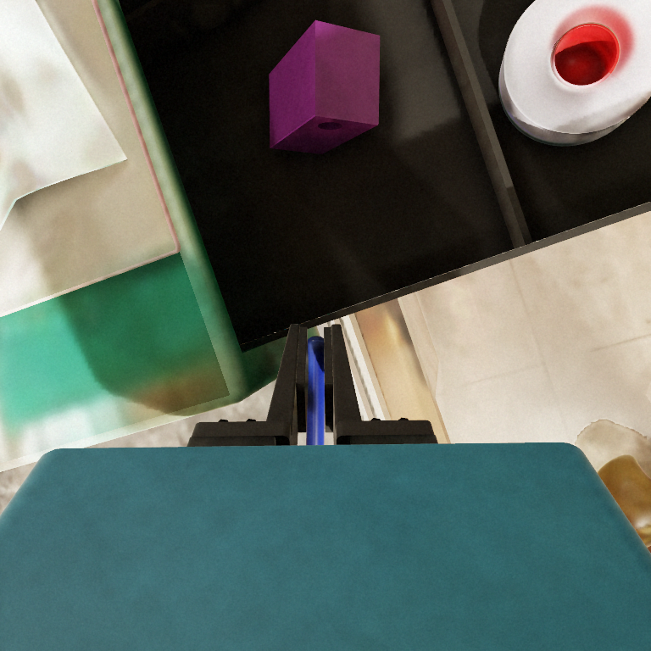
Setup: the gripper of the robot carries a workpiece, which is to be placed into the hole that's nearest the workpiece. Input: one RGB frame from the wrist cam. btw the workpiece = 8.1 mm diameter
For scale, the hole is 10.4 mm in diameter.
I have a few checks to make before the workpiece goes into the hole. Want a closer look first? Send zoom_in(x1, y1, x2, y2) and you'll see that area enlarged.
zoom_in(190, 80, 550, 440)
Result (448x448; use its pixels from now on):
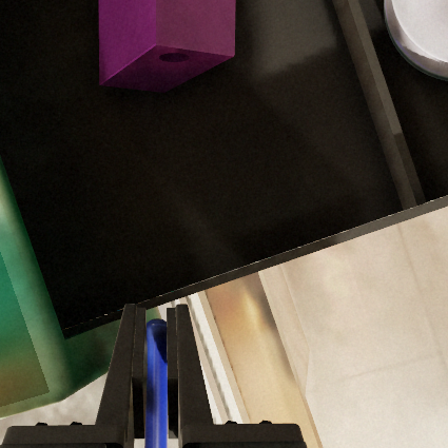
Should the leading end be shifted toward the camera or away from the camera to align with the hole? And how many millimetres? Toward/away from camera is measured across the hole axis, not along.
2.6 mm away
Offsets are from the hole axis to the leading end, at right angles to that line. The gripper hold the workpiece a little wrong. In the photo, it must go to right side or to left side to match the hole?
Right side
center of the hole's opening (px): [174, 57]
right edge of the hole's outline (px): [190, 57]
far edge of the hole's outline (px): [174, 62]
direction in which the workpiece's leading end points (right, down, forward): [0.02, -0.99, -0.16]
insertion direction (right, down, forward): [0.00, -0.99, -0.11]
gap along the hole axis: 88.4 mm
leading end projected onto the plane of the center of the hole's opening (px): [157, 55]
